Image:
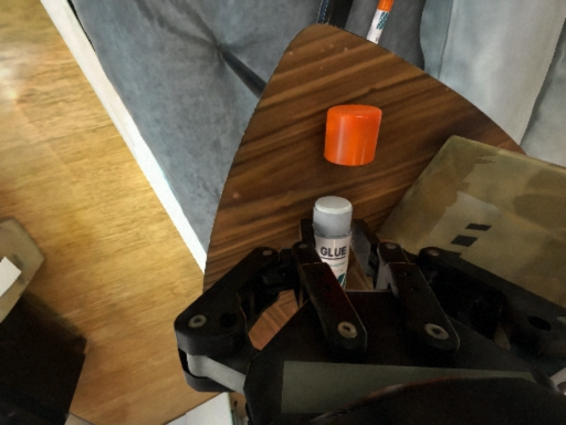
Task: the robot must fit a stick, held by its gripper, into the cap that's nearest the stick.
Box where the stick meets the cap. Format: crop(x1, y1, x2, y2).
crop(250, 110, 430, 290)
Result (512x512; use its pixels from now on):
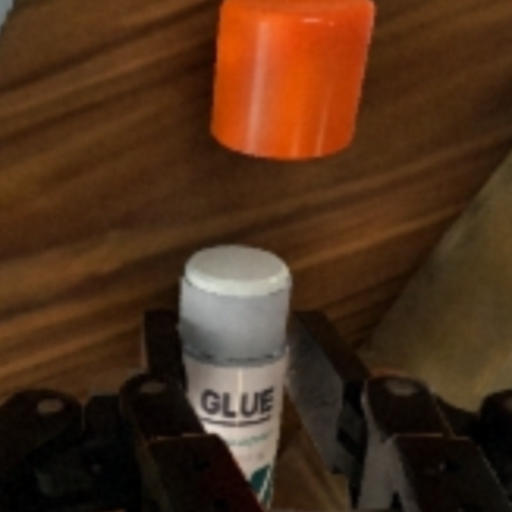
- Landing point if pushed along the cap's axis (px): x=249, y=131
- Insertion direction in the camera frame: [-0.03, -0.84, -0.55]
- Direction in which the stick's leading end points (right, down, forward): [-0.02, -0.91, -0.42]
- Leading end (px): x=236, y=261
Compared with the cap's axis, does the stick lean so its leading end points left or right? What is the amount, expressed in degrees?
Left, 1°
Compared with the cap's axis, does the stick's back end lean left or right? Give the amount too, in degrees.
Right, 1°
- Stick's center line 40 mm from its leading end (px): x=226, y=410
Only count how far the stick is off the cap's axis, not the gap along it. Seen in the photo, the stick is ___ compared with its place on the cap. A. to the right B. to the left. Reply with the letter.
B
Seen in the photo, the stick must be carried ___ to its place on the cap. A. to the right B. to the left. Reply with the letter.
A
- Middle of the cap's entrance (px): x=280, y=132
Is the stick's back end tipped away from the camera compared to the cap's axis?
No
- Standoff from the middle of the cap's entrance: 30 mm
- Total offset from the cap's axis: 6 mm
